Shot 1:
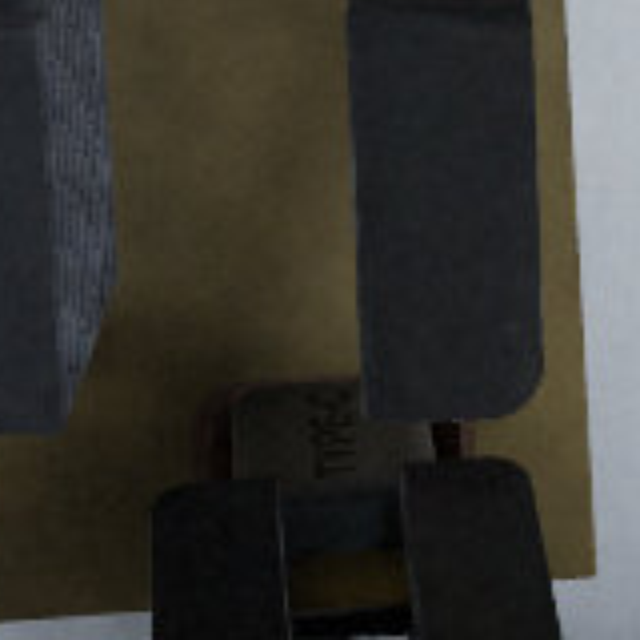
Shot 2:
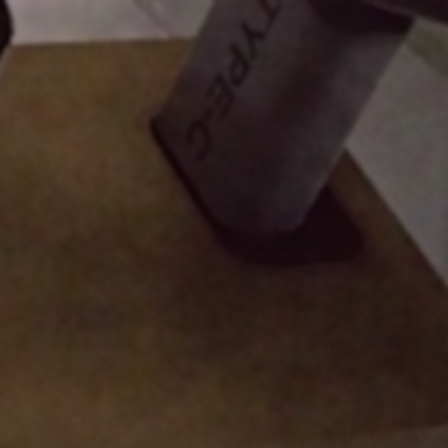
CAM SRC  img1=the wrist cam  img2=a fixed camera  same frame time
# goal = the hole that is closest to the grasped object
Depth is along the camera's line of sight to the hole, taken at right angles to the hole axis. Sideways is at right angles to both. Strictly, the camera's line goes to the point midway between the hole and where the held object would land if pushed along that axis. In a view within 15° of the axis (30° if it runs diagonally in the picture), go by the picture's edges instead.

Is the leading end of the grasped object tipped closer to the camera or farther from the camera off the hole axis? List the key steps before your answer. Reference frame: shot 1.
If it were straight, the grasped object would be seen about 22° from end-on
It's seen about 26° from end-on
Its rear end leans 26 - 22 = 4° farther from the camera, so its leading end points closer to the camera
So: Closer

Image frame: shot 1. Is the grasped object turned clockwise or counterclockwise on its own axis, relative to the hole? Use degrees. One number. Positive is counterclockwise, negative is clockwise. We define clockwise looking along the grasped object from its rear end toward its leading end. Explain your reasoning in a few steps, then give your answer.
Across its leading end, its midline runs from (232, 436) to (425, 422)
Matched to the hole, that would run from (232, 436) to (425, 421)
So it's rolled about 0°
So: 0

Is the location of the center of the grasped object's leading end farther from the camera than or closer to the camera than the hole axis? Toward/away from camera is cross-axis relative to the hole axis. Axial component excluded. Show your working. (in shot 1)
Shot 1: leading end at (329, 429), hole at (335, 464)
Shot 2: leading end at (226, 171), hole at (254, 183)
Let g be the gap along the axis, d the offset away from shot 1's camera, and s the offset to the right in shot 1
s ≈ -0.2 mm
In shot 1 it looks -2.4 mm out along the axis: 0.39 g + 0.92 d = -2.4
In shot 2 it looks 0.0 mm out along the axis: 0.84 g + 0.38 d + 0.39 s = 0.0
Solving: g = 1.6 mm, d = -3.3 mm
So: Closer
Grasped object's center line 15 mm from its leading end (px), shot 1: (341, 535)
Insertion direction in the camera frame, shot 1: [-0.02, -0.15, 0.99]
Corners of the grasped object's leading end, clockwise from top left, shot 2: (145, 112), (229, 113), (309, 231), (222, 233)
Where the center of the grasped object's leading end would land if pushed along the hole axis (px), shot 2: (218, 188)
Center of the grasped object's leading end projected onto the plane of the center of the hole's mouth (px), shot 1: (328, 420)

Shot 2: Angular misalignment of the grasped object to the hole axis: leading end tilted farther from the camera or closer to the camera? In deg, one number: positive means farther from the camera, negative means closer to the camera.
-3
